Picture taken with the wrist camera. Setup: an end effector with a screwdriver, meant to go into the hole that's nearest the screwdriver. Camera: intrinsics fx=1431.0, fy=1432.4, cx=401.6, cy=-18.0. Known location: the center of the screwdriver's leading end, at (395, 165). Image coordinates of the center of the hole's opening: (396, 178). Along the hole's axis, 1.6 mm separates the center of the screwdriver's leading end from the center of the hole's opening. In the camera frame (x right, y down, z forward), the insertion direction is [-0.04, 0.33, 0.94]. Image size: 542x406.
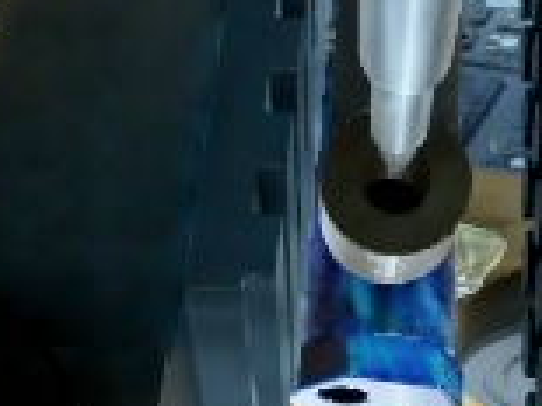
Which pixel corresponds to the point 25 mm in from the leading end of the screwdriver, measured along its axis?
(400, 110)

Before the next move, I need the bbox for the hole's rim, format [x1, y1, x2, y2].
[361, 144, 431, 213]

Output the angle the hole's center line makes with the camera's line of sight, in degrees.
12

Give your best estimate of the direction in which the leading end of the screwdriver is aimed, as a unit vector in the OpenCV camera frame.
[-0.03, 0.40, 0.91]

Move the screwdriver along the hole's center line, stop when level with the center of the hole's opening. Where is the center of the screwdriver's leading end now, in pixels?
(395, 168)

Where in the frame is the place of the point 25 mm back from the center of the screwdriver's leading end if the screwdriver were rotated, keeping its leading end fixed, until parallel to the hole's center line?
(403, 124)

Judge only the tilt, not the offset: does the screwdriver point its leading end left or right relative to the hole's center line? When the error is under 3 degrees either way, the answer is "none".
none

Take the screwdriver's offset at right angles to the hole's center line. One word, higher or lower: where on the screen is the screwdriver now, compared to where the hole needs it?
higher

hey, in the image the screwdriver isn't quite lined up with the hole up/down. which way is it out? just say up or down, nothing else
up

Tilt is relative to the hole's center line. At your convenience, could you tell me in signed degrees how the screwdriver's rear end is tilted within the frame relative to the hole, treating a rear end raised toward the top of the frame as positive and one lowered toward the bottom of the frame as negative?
+4°

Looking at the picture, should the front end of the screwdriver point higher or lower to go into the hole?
higher
